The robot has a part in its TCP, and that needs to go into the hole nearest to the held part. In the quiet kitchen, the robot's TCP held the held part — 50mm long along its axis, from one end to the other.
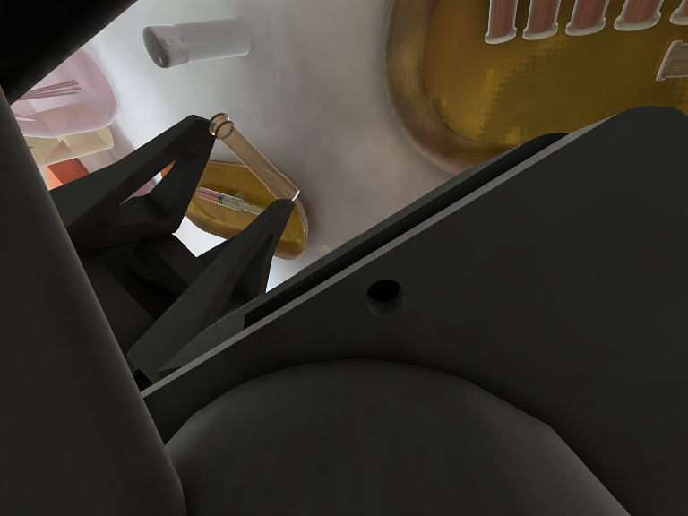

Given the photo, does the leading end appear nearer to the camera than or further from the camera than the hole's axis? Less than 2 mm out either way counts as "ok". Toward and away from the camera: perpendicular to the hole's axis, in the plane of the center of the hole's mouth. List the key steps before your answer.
Leading end at (321, 246), hole at (291, 197)
Gap along the axis ≈ 22.0 mm
Pushed straight in, it lands at (285, 212)
Its miss has a component of 5.3 px further from the camera
Scale that way ≈ 0.56 px/mm
Offset = 5.3 / 0.56 = 9.5 mm
Final answer: Further
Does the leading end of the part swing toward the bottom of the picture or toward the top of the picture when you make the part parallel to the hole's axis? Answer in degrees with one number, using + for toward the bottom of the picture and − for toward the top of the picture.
16
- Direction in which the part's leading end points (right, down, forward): [-0.52, -0.85, -0.09]
